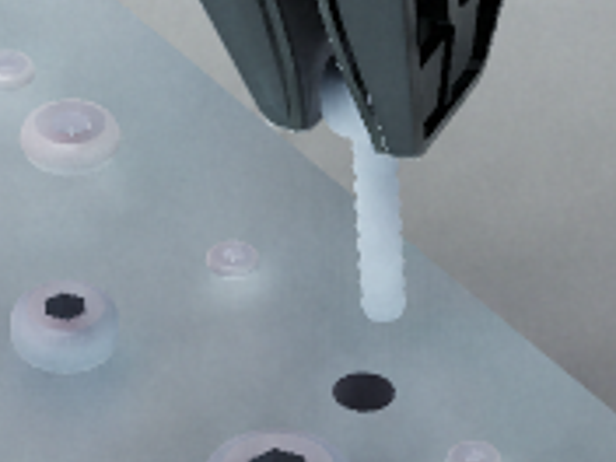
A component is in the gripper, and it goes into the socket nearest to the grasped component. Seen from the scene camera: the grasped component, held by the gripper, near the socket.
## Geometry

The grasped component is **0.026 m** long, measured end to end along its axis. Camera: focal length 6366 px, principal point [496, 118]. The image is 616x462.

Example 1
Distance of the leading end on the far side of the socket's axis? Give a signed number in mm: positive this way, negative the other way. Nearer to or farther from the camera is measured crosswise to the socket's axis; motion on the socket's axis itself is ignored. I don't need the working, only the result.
7.5

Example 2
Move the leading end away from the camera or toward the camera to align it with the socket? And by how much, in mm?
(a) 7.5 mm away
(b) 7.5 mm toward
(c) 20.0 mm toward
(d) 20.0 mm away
b

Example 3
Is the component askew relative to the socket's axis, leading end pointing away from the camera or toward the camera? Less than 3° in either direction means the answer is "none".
none

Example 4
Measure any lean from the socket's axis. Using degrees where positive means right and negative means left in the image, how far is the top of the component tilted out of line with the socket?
-4°

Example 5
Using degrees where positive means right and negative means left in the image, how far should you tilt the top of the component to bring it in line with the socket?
4°

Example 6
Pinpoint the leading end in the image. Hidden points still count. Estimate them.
[384, 310]

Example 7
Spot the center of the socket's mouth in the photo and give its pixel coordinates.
[363, 392]

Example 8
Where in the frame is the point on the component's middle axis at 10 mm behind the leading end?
[378, 209]

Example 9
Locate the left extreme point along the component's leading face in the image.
[361, 311]

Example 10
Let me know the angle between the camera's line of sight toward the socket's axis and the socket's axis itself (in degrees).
51°

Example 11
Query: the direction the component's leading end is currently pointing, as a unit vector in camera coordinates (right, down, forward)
[0.03, 0.82, 0.57]

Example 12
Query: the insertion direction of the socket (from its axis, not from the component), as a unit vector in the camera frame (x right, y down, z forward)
[-0.03, 0.80, 0.60]

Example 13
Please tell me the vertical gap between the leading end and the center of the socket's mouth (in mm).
2.4 mm

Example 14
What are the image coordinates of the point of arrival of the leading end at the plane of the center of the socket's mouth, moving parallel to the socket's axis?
[383, 333]
